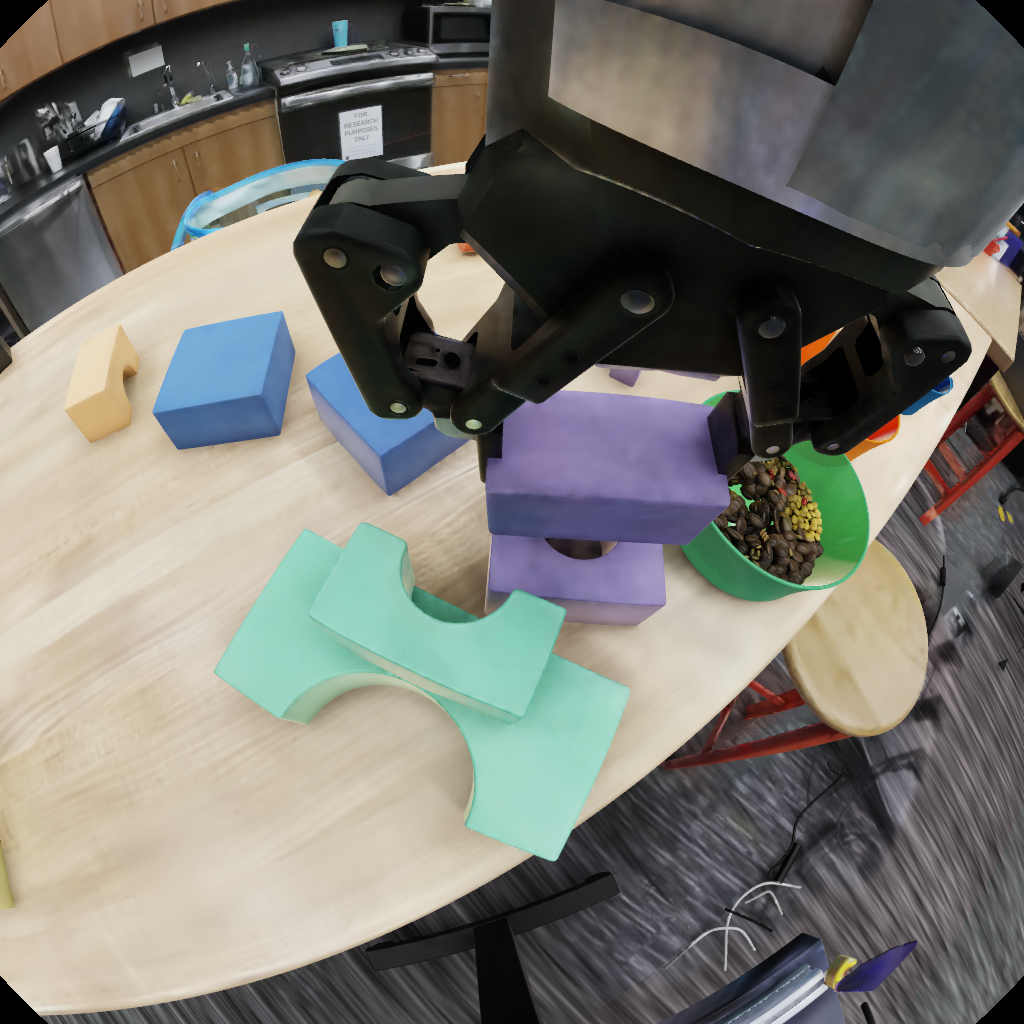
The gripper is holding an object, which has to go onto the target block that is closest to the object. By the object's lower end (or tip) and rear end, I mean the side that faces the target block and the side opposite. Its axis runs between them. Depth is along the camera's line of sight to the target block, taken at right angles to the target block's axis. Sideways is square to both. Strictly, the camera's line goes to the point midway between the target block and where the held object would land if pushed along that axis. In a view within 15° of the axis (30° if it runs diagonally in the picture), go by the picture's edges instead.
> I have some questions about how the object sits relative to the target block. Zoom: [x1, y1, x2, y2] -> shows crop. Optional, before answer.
[400, 370, 790, 760]
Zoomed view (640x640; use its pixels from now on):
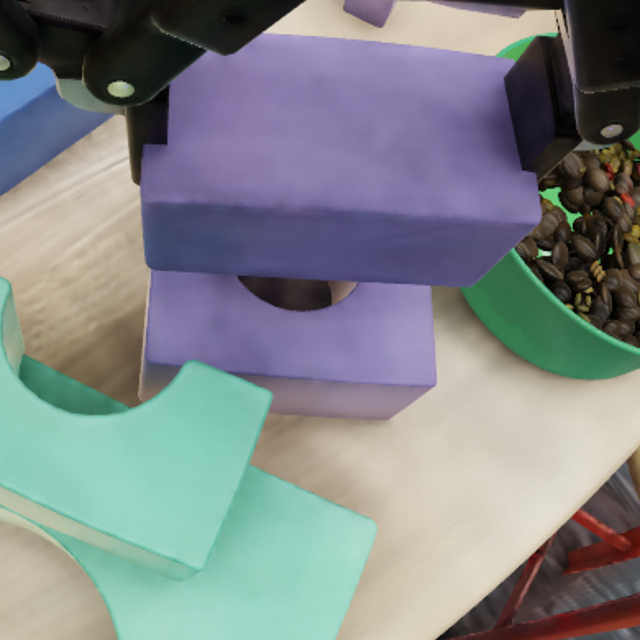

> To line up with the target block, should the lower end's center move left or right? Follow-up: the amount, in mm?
0.2 mm right

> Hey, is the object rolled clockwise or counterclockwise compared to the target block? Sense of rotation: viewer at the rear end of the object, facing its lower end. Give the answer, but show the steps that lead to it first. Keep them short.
Across its lower end, its midline runs from (150, 192) to (468, 213)
Matched to the target block, that would run from (150, 188) to (469, 216)
So it's rolled about 2° counterclockwise
Final answer: counterclockwise

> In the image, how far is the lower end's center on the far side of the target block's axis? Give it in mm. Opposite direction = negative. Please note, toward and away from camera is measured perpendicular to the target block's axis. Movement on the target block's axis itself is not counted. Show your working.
Lower end at (315, 202), target block at (297, 242)
Gap along the axis ≈ 29.9 mm
Pushed straight on, it lands at (288, 260)
Its miss has a component of 19.4 px to the near side
Scale that way ≈ 3.24 px/mm
Offset = 19.4 / 3.24 = 6.0 mm
Final answer: -6.0

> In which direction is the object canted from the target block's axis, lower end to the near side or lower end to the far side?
far side

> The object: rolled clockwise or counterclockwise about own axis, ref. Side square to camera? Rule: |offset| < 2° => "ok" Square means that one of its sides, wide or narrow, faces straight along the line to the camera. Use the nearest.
counterclockwise
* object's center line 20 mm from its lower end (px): (333, 161)
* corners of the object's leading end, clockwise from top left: (155, 119), (460, 143), (476, 289), (144, 271)
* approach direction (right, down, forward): [-0.10, 0.48, 0.87]
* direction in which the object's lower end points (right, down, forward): [-0.04, 0.39, 0.92]
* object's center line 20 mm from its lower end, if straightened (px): (337, 154)
